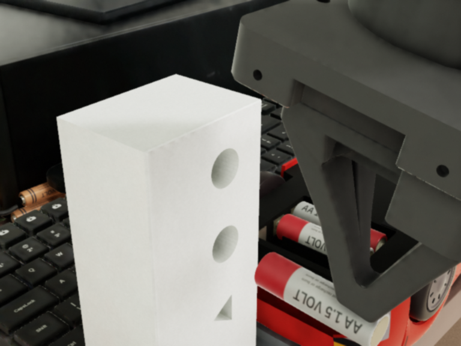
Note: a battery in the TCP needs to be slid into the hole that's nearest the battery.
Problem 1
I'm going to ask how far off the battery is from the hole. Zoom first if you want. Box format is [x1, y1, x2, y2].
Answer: [150, 110, 380, 340]
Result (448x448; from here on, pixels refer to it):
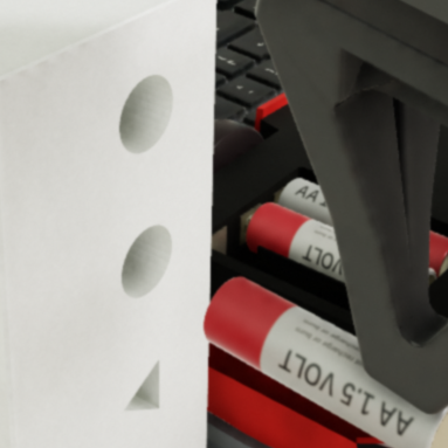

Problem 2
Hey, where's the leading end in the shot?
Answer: (219, 305)

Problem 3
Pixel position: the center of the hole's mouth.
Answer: (147, 261)

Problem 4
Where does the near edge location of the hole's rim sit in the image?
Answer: (127, 252)

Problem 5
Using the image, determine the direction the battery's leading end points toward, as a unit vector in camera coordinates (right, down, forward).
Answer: [-0.76, -0.36, 0.55]

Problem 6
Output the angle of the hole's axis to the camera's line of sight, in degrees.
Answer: 57.1

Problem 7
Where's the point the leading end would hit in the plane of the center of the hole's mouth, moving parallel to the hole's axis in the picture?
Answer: (141, 268)

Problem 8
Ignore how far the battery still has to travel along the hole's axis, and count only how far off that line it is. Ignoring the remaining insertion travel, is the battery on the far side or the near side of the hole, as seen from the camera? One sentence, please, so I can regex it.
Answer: It is on the near side.

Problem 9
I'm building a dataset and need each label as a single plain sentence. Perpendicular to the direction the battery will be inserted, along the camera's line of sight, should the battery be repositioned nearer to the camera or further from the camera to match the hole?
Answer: It should be repositioned further from the camera.

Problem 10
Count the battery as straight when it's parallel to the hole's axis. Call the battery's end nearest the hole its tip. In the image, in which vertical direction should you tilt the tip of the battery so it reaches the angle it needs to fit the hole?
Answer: Down

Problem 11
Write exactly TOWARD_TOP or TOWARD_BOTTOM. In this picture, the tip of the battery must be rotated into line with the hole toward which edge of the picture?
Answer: TOWARD_BOTTOM

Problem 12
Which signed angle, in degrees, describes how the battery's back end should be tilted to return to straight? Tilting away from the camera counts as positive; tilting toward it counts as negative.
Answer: -2.0°

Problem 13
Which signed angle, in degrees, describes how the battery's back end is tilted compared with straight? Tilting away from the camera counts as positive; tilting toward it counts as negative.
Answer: +2.0°
